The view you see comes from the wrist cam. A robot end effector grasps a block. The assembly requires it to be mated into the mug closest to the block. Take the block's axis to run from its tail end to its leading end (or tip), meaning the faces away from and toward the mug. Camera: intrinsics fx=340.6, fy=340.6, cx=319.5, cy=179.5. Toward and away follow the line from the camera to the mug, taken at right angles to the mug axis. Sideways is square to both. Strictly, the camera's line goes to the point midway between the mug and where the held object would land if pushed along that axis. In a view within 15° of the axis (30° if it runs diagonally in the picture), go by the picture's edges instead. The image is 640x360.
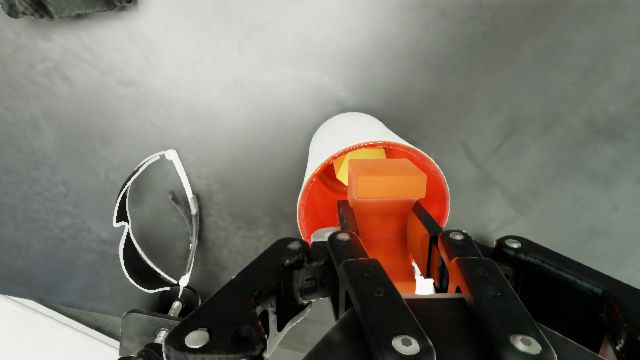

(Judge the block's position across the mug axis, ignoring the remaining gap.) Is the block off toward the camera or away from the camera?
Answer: toward the camera

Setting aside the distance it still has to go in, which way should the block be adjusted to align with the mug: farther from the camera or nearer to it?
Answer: Farther

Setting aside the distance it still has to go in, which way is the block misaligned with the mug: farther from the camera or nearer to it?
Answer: Nearer

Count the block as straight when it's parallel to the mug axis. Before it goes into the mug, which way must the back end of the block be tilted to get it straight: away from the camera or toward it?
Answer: The back end must be tilted 6° away from the camera.

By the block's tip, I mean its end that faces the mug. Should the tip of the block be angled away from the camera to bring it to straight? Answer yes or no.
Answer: no
